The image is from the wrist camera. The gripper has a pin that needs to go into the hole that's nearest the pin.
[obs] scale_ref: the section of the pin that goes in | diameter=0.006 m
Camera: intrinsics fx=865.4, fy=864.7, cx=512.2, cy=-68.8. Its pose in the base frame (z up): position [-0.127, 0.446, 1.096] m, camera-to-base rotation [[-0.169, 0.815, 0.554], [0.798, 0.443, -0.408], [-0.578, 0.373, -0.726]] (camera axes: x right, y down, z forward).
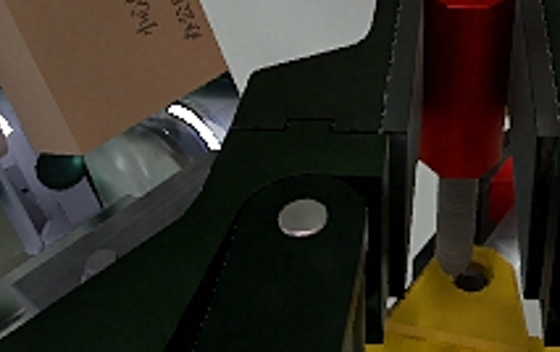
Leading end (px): [453, 263]
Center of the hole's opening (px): [471, 274]
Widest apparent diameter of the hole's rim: 37 px
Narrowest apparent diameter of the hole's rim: 31 px
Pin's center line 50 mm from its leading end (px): [466, 16]
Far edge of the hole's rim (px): [472, 259]
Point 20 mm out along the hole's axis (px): [478, 191]
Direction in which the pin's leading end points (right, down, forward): [-0.07, 0.85, 0.53]
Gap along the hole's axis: 11.3 mm
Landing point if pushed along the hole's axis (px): [450, 310]
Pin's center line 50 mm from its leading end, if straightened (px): [472, 5]
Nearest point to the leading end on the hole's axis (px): [475, 228]
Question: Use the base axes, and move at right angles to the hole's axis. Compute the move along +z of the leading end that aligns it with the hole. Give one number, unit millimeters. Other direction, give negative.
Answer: -7.9
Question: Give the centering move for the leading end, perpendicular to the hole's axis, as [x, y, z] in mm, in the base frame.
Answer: [0.4, -1.7, -7.9]
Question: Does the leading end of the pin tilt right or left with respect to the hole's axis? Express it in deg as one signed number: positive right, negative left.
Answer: 1
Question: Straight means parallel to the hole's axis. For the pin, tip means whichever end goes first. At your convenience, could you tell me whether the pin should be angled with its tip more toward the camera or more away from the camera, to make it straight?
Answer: Toward
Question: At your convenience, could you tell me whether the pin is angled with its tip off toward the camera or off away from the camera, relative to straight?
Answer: Away
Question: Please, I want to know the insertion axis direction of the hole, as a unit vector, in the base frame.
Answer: [0.99, 0.12, 0.02]
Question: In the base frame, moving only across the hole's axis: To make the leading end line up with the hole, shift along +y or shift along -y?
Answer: -y
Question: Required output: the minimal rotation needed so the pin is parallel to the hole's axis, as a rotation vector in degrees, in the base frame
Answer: [0, -3, 1]
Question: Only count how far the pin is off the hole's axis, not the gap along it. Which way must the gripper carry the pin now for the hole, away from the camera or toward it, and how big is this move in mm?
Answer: Away from the camera, 7.5 mm.
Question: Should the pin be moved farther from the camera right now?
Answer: Yes
